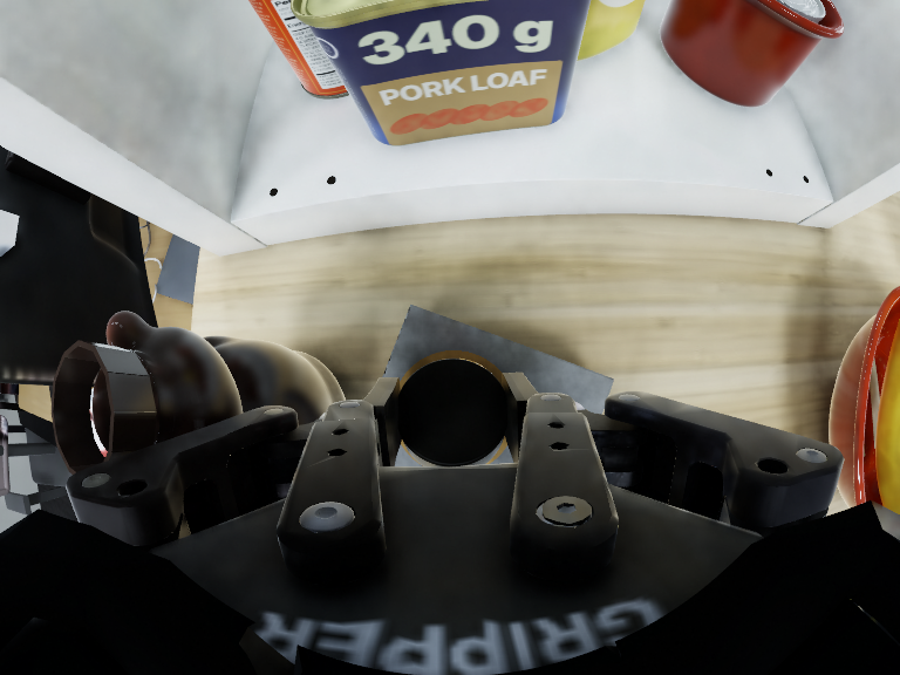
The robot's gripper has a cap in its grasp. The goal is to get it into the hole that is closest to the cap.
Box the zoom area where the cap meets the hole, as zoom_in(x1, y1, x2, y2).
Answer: zoom_in(330, 290, 570, 530)
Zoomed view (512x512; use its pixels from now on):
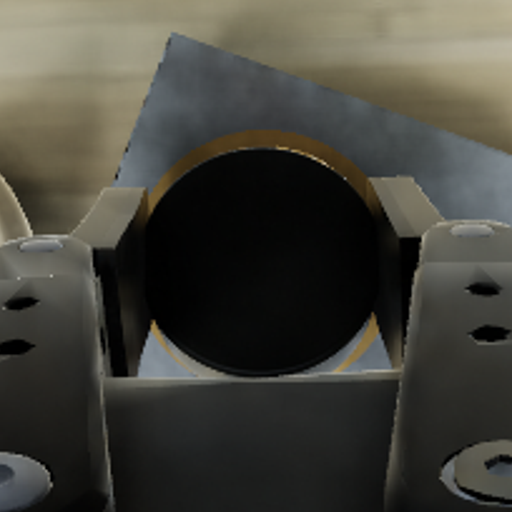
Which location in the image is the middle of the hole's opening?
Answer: (263, 263)
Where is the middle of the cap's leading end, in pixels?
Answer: (262, 284)
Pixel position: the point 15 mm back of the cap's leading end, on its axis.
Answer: (260, 258)
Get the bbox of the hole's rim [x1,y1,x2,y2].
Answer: [147, 147, 381, 378]
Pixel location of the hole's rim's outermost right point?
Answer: (382, 263)
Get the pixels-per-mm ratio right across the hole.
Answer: 5.4
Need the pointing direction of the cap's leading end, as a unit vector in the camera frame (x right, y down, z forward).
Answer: [0.03, 0.48, 0.88]
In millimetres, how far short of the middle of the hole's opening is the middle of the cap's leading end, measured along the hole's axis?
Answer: Can't tell exactly from nearly end-on: roughly 0 to 16 mm. A look from the side would help.
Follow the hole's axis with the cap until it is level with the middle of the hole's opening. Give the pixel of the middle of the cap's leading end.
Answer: (267, 279)
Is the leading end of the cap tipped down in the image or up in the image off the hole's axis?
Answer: down
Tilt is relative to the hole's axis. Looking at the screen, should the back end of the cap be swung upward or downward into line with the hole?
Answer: downward
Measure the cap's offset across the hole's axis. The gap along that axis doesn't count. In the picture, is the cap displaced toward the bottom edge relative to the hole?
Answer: Yes
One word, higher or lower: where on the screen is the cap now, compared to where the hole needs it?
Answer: lower
